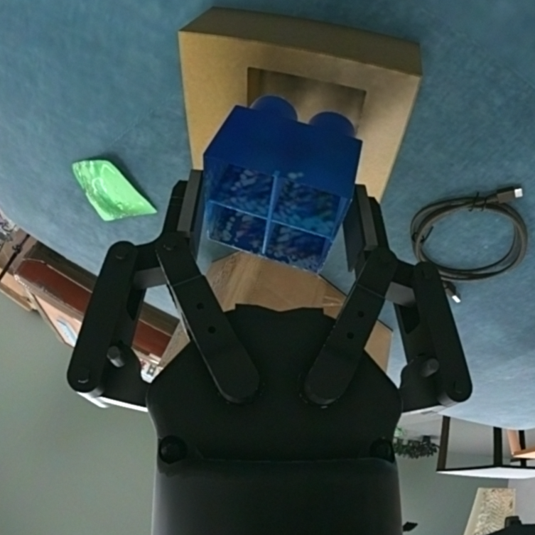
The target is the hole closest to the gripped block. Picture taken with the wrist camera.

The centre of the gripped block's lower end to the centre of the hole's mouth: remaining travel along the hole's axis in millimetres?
12.7 mm
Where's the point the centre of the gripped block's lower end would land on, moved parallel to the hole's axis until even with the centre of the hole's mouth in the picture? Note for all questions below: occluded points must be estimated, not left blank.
[304, 130]
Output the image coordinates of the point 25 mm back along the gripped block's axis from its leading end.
[287, 172]
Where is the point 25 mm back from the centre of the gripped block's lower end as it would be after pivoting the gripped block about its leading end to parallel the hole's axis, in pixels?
[287, 171]
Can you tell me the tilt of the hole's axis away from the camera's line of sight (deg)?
37
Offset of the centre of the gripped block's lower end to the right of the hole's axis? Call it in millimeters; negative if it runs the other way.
+3.0
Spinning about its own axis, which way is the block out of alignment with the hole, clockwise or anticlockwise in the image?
It's out clockwise.
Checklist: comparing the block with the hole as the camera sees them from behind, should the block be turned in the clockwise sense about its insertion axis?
No
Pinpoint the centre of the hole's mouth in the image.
[300, 126]
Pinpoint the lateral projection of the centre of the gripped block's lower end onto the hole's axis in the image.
[294, 139]
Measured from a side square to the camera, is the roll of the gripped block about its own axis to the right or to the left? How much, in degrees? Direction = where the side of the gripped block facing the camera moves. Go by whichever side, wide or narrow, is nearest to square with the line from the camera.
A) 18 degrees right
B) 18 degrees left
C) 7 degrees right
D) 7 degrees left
D
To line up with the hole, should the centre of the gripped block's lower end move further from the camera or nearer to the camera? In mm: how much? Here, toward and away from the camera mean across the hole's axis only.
1.6 mm nearer
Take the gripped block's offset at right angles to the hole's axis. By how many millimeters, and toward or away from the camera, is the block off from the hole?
1.6 mm away from the camera.
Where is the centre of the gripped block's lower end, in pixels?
[298, 143]
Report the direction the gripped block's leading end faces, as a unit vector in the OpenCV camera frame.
[0.27, -0.71, 0.65]
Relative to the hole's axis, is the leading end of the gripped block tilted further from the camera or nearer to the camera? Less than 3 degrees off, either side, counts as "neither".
neither
